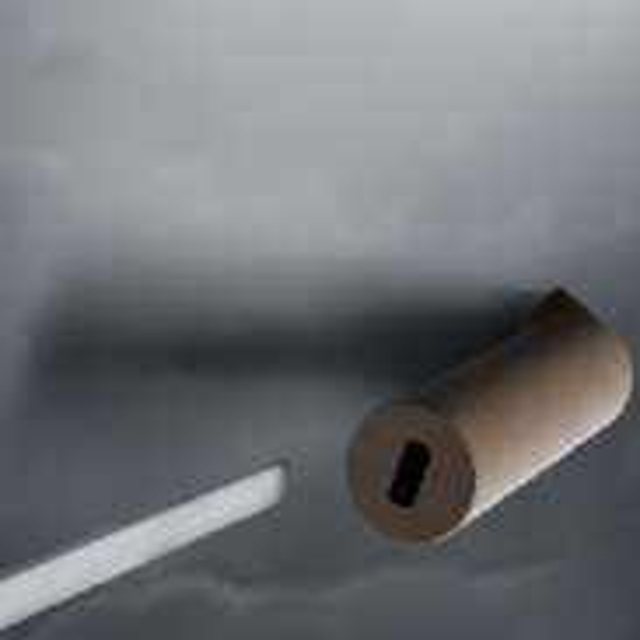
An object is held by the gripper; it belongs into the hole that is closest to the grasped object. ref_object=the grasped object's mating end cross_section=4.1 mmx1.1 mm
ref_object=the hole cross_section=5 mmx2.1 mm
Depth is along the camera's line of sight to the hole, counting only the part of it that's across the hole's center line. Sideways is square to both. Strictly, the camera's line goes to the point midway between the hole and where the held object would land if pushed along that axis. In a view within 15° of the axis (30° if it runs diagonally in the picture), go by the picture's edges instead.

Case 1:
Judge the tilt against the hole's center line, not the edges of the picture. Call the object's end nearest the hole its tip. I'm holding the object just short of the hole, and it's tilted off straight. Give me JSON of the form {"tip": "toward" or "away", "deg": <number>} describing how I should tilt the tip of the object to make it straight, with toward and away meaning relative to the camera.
{"tip": "toward", "deg": 4}
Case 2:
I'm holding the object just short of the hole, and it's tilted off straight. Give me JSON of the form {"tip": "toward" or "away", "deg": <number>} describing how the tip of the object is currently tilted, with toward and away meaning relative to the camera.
{"tip": "away", "deg": 4}
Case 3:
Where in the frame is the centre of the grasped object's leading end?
[278, 481]
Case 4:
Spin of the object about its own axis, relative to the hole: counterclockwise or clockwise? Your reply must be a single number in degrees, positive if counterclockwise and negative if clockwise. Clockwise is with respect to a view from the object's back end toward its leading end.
2
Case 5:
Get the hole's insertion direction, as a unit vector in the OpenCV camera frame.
[0.44, -0.30, 0.85]
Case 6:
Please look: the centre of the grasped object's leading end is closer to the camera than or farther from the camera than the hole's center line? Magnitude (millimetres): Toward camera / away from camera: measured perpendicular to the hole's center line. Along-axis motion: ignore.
8.8 mm farther
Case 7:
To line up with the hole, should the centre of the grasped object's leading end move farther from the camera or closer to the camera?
Closer
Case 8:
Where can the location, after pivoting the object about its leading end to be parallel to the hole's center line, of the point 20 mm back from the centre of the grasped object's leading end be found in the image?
[140, 556]
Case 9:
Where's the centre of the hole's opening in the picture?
[409, 474]
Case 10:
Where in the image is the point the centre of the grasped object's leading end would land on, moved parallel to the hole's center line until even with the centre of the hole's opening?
[286, 476]
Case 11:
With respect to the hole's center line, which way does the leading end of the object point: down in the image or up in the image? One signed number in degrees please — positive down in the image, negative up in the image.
1
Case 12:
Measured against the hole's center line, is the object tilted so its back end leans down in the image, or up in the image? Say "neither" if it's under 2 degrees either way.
neither
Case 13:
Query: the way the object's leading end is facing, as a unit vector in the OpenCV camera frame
[0.40, -0.25, 0.88]
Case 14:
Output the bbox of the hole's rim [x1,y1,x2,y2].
[387, 439, 430, 508]
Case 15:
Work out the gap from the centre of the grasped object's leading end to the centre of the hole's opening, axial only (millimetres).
1.2
